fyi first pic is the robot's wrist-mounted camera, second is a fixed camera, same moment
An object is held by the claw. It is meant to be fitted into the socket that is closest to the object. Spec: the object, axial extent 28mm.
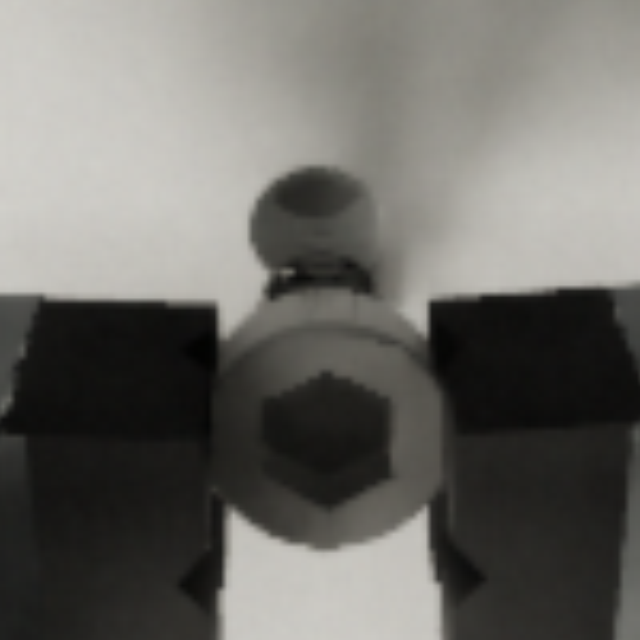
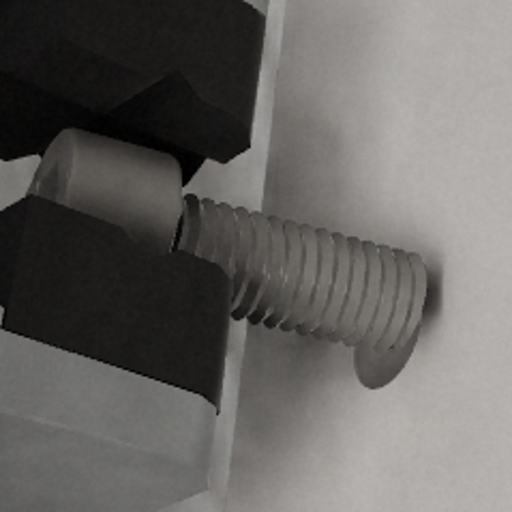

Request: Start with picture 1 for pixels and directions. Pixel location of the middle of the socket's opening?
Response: [316, 229]

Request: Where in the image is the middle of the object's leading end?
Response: [320, 308]

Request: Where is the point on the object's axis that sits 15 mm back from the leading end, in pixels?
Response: [323, 369]

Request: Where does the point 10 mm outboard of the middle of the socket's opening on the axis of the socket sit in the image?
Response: [318, 286]

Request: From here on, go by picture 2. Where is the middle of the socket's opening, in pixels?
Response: [386, 332]

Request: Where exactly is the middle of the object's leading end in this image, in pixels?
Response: [402, 304]

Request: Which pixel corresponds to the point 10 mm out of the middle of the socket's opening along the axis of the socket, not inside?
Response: [279, 297]

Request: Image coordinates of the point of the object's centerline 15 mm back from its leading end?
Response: [218, 258]

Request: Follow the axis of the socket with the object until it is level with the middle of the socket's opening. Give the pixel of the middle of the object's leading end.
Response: [424, 312]

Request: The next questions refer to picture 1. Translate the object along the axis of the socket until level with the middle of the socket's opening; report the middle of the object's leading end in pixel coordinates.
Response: [319, 295]

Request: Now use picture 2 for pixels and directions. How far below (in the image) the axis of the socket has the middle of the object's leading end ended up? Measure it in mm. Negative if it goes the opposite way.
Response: -2.5

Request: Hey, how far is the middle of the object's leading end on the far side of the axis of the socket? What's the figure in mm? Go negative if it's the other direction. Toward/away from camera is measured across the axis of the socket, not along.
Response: -4.4

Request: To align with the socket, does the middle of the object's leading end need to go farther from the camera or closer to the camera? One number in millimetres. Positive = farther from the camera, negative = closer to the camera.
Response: 4.4

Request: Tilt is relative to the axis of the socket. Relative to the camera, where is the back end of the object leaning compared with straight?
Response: Away from the camera

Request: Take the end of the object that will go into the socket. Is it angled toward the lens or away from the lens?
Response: Toward the lens

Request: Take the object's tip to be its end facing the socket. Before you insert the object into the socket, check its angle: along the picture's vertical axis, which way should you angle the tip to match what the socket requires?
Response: Down

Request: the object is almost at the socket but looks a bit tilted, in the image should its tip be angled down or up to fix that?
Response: its tip should be angled down.
